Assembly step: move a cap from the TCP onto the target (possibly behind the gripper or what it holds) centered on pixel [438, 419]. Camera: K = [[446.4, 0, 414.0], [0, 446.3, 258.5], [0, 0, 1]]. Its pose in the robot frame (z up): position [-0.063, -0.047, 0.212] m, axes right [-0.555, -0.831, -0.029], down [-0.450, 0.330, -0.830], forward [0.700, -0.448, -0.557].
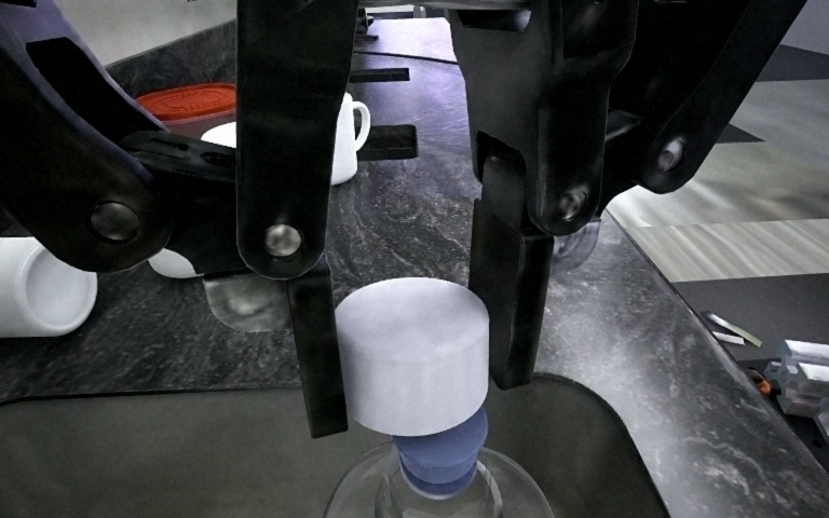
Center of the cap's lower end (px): (412, 380)
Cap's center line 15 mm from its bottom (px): (410, 320)
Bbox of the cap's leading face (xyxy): [337, 339, 488, 437]
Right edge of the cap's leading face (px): (487, 378)
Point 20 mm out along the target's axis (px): (438, 351)
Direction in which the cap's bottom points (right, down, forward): [0.04, 0.92, 0.39]
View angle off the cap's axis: 51.5°
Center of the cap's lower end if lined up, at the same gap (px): (438, 404)
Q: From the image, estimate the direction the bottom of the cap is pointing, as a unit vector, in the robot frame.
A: [-0.16, 0.10, -0.98]
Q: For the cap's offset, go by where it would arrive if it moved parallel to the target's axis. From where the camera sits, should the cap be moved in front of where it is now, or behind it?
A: in front
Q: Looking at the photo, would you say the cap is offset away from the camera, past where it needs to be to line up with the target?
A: Yes
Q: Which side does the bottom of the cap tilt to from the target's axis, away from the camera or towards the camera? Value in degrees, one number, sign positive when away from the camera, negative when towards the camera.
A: -10.6
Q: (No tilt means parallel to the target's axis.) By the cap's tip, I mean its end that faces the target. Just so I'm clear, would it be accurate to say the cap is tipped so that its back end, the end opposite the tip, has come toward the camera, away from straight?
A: No
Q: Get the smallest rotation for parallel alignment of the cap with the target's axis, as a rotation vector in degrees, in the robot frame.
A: [-6, -9, 0]
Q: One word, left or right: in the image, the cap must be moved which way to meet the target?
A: right
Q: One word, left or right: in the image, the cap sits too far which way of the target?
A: left
